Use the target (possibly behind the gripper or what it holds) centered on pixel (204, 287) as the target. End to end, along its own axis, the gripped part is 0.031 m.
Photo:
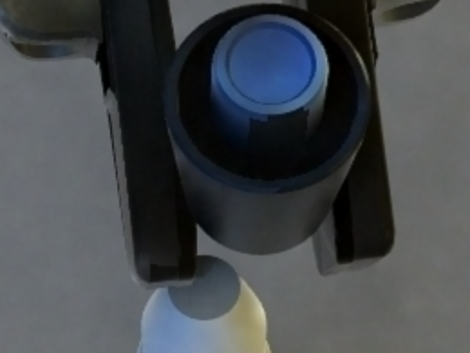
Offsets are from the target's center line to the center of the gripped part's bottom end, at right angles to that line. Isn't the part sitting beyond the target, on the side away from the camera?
Yes

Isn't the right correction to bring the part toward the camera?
Yes

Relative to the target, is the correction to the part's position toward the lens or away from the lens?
Toward the lens

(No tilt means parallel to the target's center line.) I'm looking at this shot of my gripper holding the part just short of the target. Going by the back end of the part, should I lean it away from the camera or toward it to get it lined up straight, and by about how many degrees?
Away from the camera, 9°

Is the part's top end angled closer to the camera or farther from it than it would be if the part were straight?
It's angled closer to the camera.

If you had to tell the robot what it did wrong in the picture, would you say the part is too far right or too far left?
I'd say it's too far right.
